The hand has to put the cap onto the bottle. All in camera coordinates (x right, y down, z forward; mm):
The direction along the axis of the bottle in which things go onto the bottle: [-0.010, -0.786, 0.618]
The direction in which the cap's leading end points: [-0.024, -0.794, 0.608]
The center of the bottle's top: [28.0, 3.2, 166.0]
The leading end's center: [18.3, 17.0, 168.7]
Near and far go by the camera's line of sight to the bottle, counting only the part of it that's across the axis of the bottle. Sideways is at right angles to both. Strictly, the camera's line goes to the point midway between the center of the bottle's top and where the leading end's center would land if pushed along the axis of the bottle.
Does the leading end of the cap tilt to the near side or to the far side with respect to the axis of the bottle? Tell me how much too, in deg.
near side, 1 deg

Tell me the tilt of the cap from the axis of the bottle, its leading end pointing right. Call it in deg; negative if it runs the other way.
-1

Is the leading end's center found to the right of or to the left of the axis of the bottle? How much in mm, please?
left, 11 mm

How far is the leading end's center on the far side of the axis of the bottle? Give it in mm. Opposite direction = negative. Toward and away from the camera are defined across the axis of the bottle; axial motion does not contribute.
9
